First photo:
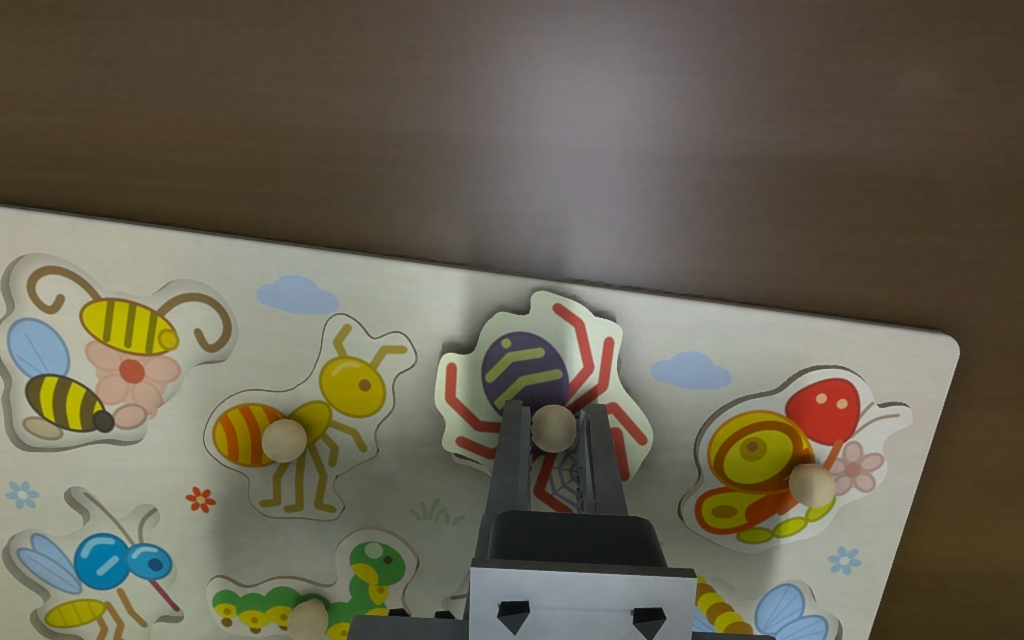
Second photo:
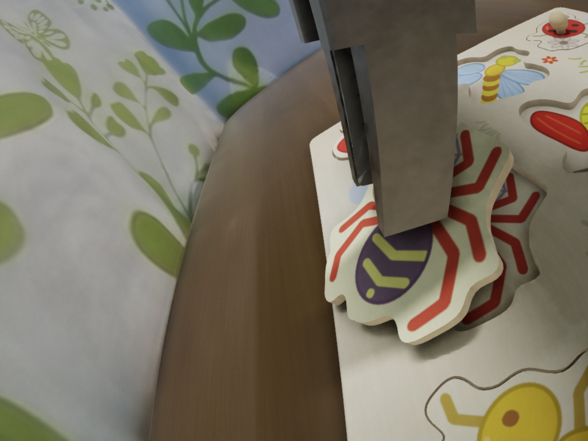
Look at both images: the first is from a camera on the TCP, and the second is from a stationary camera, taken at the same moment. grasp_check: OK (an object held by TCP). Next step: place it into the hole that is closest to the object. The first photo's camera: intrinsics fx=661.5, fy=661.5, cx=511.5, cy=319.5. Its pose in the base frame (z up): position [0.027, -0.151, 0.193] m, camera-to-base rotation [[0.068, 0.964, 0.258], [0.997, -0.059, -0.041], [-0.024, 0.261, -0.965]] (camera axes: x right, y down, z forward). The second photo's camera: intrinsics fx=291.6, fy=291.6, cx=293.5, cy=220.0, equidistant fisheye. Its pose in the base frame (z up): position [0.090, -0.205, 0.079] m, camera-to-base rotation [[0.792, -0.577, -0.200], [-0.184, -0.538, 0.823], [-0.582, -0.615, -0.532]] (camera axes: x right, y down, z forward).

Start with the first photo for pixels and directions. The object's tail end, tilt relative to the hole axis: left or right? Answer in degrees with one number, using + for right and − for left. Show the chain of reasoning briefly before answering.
Leading end at (546, 408)
10 mm back along its center line: (547, 413)
If it were straight, that would be at (547, 423)
The difference has a component of 1.1 px right
At about 3.75 px/mm, that's 1.1 / 3.75 = 0.3 mm
Its tail end leans asin(0.3 / 10) = 2° that way, so its leading end points left
=> 2
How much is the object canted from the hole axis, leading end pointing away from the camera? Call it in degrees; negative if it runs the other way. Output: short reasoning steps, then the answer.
If it were straight, the object would be seen about 23° from end-on
It's seen about 7° from end-on
Its tail end leans 23 - 7 = 16° toward the camera, so its leading end points away from the camera
=> 16
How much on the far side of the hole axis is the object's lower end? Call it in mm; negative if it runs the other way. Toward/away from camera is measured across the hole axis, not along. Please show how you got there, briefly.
The first photo: leading end at (546, 408), hole at (547, 428)
The second photo: leading end at (412, 224), hole at (453, 226)
Let g be the gap along the axis, d the offset away from the first photo's camera, and s the offset to the right in the first photo
s ≈ -0.1 mm
In the first photo it looks -5.6 mm out along the axis: 0.41 g + 0.91 d = -5.6
In the second photo it looks 4.4 mm out along the axis: 0.64 g + 0.28 d + 0.72 s = 4.4
Solving: g = 12.1 mm, d = -11.6 mm
=> -11.6
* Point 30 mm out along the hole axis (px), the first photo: (551, 477)
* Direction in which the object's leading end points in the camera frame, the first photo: [0.01, 0.01, 1.00]
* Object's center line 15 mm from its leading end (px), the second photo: (378, 197)
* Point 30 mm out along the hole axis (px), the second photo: (424, 150)
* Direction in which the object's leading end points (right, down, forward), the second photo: [0.78, 0.45, 0.44]
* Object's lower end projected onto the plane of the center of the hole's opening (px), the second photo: (424, 249)
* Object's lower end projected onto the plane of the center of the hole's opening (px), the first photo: (545, 392)
